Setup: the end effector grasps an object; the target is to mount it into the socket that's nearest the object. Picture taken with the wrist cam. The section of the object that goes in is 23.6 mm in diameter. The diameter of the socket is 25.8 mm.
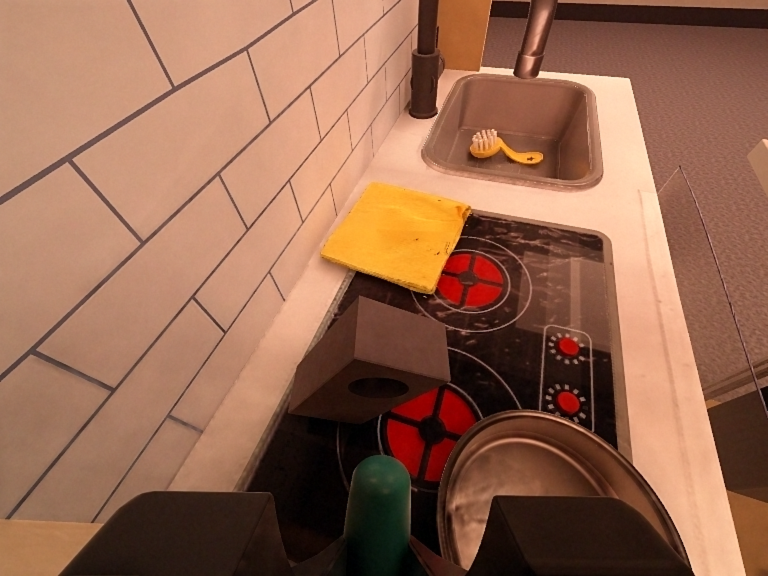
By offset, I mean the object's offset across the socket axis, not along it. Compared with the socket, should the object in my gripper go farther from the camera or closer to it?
It should go closer to the camera.

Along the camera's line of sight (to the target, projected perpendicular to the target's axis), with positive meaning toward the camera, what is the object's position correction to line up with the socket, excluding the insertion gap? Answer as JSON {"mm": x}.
{"mm": 5.2}

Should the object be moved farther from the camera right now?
No

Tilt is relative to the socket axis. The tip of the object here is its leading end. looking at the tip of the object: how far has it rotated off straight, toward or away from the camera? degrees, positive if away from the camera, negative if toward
-33°

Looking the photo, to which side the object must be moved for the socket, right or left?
Left

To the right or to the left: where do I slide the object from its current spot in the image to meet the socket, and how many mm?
To the left, 2.2 mm

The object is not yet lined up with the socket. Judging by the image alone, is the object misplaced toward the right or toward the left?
Toward the right
